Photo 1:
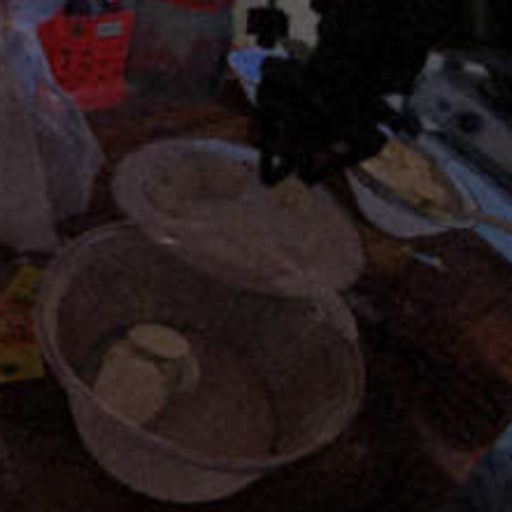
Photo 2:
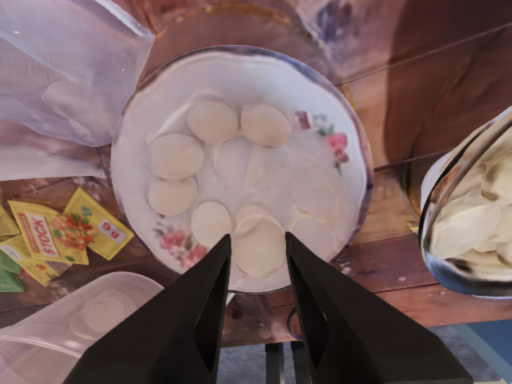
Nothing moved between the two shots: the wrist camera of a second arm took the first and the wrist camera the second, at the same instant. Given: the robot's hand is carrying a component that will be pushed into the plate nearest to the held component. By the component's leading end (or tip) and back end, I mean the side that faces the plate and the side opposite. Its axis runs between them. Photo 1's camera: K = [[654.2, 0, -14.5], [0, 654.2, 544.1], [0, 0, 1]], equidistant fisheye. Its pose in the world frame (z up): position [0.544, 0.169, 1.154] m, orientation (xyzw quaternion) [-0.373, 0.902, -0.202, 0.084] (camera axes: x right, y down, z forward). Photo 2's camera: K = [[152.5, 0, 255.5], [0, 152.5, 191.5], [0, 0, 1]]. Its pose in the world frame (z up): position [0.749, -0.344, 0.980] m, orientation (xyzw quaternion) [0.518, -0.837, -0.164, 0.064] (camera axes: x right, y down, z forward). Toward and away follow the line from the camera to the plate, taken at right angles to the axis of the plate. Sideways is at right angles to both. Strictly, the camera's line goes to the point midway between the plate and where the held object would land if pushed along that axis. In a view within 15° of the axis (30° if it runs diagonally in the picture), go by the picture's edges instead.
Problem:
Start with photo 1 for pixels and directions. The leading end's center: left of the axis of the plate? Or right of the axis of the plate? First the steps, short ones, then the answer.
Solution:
Leading end at [288, 192], plate at [249, 210]
Gap along the axis ≈ 29.0 mm
Pushed straight in, it lands at [277, 220]
Its miss has a component of 30.3 px right
Scale that way ≈ 1.22 px/mm
Offset = 30.3 / 1.22 = 24.8 mm
Final answer: right
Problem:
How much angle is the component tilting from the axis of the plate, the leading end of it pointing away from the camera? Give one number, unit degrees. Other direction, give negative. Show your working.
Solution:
If it were straight, the component would be seen about 62° from end-on
It's seen about 57° from end-on
Its back end leans 62 - 57 = 5° closer to the camera, so its leading end points farther from the camera
Final answer: 5
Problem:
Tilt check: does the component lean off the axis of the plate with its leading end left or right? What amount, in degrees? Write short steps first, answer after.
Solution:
Leading end at [288, 192]
10 mm back along its center line: [292, 183]
If it were straight, that would be at [291, 182]
The difference has a component of 1.3 px right
At about 1.28 px/mm, that's 1.3 / 1.28 = 1.0 mm
Its back end leans asin(1.0 / 10) = 6° that way, so its leading end points left
Final answer: 6 deg left
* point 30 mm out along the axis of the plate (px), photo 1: [258, 181]
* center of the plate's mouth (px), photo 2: [238, 209]
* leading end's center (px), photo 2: [258, 246]
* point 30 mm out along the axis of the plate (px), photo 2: [230, 228]
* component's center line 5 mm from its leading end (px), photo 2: [258, 251]
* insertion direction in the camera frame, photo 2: [0.06, -0.34, 0.94]
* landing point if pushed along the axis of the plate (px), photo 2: [259, 225]
